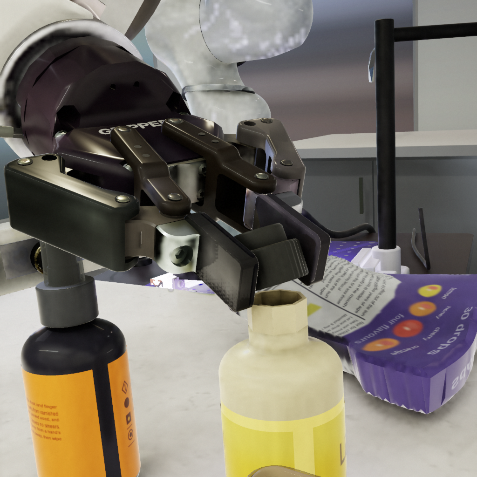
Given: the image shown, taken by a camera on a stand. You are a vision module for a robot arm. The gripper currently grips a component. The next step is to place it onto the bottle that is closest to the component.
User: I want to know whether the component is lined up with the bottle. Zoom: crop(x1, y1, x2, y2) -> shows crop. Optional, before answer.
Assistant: crop(200, 190, 350, 340)
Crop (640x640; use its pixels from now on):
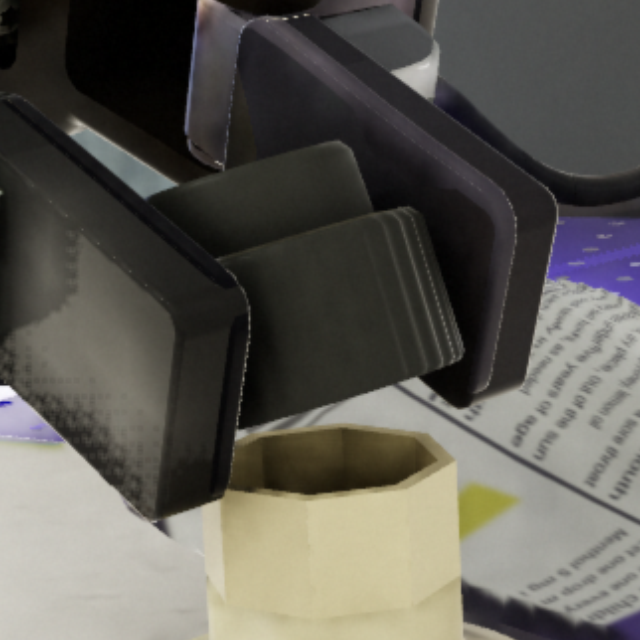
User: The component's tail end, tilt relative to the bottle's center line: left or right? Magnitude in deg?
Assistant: 14 deg left
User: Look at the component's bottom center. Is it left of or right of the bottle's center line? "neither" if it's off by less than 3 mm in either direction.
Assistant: neither
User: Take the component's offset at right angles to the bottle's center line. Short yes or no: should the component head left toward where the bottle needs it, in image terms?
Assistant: No
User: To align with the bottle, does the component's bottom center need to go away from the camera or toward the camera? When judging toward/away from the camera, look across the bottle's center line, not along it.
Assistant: away
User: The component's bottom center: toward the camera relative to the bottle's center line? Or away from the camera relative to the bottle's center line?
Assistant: toward
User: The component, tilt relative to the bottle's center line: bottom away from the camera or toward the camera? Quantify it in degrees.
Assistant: 13 deg toward
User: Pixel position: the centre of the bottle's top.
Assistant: [325, 460]
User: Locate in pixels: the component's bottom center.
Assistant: [311, 402]
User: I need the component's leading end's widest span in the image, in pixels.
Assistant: 321
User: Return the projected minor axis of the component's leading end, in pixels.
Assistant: 15
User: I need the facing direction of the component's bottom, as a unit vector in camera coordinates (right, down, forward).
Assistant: [0.29, 0.96, -0.04]
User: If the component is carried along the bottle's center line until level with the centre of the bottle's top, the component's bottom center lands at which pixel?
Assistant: [314, 465]
